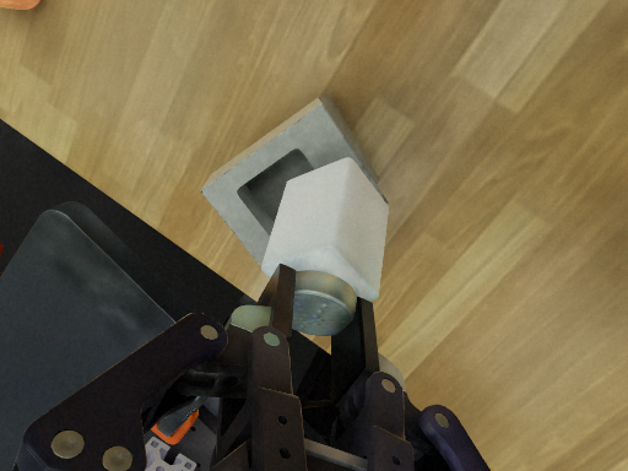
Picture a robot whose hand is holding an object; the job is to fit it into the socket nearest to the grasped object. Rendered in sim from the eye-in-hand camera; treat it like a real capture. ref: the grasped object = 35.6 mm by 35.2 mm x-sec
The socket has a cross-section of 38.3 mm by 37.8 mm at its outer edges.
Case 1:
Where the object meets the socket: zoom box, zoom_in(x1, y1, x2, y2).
zoom_in(200, 80, 520, 400)
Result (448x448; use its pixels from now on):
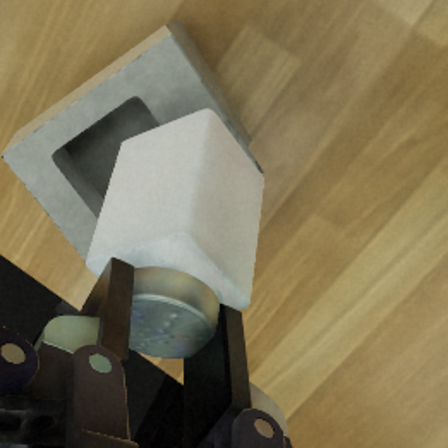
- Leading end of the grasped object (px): [193, 159]
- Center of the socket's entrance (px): [124, 168]
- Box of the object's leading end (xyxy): [119, 102, 267, 207]
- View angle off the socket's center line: 14.9°
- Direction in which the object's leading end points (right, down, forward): [0.18, -0.75, 0.63]
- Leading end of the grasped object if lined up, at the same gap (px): [124, 182]
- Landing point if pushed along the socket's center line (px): [189, 146]
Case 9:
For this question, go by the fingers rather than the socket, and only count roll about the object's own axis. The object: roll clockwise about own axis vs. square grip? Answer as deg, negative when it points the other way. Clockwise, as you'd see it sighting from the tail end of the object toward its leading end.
29.9
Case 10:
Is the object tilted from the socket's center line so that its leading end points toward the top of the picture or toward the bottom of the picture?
Up
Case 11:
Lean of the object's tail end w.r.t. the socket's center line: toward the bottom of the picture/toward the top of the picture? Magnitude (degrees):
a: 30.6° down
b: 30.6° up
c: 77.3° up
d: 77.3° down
a
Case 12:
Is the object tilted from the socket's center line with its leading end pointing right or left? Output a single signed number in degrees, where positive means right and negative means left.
12.1
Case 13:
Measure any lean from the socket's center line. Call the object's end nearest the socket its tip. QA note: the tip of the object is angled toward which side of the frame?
Right
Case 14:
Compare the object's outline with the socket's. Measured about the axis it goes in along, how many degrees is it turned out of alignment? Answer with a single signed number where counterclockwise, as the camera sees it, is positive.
-2.3 degrees
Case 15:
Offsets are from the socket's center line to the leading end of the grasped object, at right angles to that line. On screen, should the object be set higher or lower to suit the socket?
lower
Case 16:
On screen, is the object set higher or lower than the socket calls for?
higher
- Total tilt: 33.4°
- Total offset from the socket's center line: 0.0238 m
